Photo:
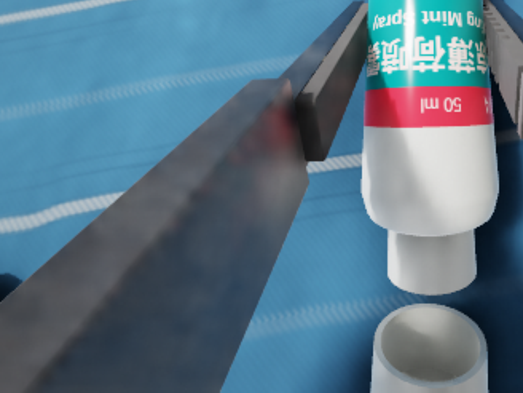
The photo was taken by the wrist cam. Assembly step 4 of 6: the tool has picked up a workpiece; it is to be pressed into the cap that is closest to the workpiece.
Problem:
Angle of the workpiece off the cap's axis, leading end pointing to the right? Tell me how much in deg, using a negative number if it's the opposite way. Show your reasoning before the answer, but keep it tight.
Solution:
Leading end at [431, 269]
50 mm back along its center line: [426, 55]
If it were straight, that would be at [436, 55]
The difference has a component of 9.4 px to the left
At about 3.49 px/mm, that's 9.4 / 3.49 = 2.7 mm
Its tail end leans asin(2.7 / 50) = 3° that way, so its leading end points to the right
=> 3
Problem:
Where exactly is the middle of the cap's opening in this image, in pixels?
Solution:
[430, 338]
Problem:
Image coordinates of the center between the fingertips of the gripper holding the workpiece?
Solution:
[425, 17]
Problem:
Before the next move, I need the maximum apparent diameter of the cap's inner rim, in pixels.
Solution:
100 px
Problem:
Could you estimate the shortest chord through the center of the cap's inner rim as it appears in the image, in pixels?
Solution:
73 px
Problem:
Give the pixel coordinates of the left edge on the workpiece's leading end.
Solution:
[388, 269]
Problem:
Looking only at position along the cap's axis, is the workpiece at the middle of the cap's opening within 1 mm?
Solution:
no
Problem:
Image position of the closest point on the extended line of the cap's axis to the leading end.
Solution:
[431, 269]
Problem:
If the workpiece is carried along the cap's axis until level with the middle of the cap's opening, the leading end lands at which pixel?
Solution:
[430, 338]
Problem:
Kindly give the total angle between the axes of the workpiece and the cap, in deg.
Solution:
3°
